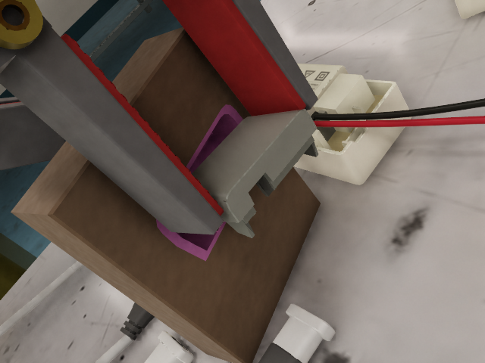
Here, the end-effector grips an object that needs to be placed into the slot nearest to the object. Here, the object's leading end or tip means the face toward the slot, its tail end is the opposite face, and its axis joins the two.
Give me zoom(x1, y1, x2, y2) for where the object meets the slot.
zoom(120, 10, 420, 310)
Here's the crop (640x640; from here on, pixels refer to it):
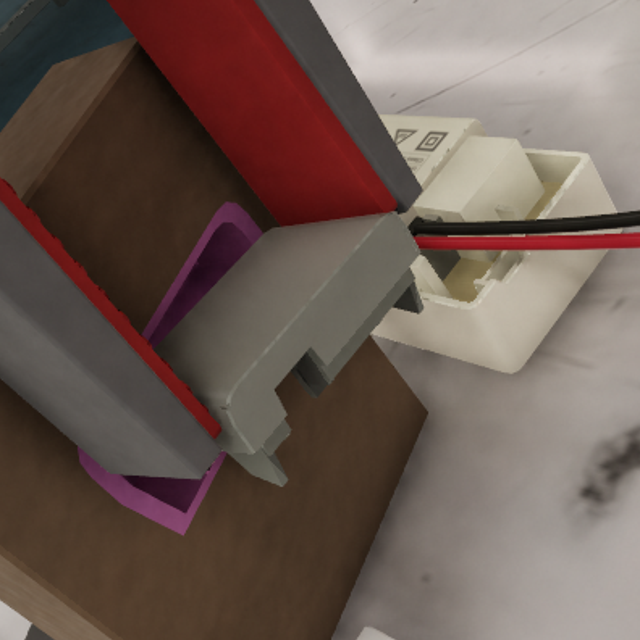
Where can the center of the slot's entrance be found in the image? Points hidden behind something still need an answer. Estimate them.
(203, 365)
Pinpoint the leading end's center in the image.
(227, 347)
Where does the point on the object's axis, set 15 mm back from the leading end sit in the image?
(295, 347)
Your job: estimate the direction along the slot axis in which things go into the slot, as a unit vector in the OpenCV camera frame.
[-0.73, 0.01, 0.68]
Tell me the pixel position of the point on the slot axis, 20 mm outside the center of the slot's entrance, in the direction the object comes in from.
(302, 364)
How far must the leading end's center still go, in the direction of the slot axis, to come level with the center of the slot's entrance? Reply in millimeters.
6.7 mm
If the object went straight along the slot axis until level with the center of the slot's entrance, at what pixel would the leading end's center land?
(195, 349)
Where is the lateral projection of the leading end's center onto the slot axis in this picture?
(234, 365)
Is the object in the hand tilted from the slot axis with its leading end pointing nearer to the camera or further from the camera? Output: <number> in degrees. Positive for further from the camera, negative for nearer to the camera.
+7
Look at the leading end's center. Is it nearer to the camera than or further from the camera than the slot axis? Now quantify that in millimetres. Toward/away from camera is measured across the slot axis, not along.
1.4 mm nearer
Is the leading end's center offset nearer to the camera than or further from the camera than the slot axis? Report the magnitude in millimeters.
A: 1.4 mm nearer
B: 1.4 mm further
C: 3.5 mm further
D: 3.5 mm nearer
A
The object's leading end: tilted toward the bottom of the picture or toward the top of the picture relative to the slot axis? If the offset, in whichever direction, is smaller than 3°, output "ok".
ok
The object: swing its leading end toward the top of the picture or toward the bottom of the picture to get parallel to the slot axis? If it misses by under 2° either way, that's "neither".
neither
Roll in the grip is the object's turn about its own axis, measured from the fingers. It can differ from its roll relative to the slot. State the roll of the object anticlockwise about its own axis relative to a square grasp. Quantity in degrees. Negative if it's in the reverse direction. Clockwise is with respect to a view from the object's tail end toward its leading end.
-3
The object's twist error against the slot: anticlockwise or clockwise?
The twist error is clockwise.
